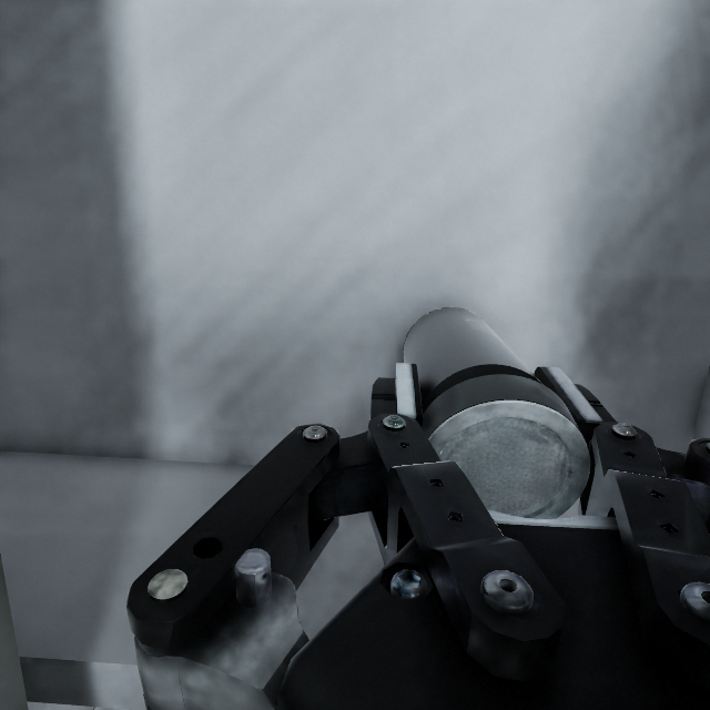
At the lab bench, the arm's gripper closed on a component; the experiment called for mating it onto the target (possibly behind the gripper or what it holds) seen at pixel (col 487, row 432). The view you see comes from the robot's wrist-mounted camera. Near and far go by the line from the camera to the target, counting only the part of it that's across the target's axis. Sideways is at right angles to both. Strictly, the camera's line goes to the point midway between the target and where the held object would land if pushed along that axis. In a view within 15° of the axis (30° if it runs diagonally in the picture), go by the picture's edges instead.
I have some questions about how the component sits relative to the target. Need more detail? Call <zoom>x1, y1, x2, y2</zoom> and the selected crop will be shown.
<zoom>360, 280, 630, 550</zoom>
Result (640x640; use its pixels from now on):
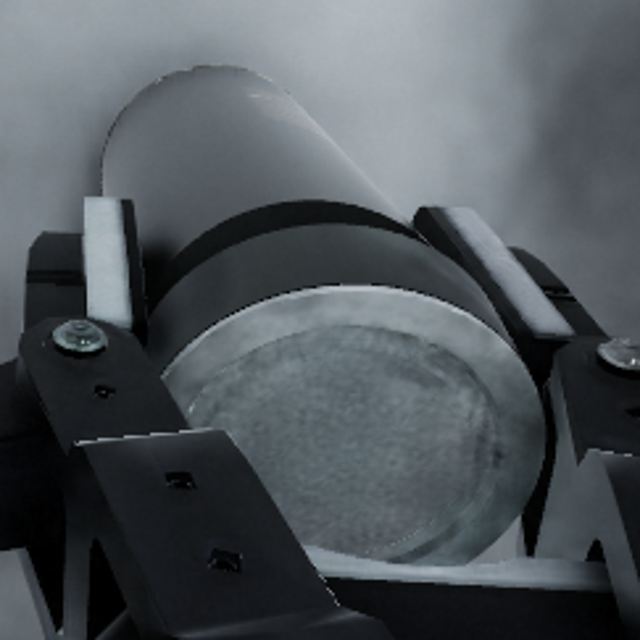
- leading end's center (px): [314, 384]
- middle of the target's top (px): [300, 361]
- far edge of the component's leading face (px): [378, 515]
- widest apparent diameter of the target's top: 346 px
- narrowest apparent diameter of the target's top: 309 px
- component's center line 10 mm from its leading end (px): [330, 441]
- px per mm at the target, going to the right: 8.5
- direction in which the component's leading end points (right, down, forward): [0.07, -0.44, 0.89]
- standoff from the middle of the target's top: 11 mm
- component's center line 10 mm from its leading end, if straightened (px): [333, 425]
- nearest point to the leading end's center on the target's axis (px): [318, 401]
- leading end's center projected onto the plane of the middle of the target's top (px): [296, 345]

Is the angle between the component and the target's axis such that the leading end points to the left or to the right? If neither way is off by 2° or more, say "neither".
right

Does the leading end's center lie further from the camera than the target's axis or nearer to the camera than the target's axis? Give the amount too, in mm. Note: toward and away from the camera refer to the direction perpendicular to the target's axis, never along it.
nearer, 2 mm

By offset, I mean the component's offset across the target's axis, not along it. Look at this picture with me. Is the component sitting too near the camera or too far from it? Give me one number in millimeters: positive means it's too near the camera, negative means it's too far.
+2 mm

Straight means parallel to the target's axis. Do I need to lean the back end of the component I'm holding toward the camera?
Yes.

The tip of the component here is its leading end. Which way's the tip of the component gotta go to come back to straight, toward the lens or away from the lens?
Away
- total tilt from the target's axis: 11°
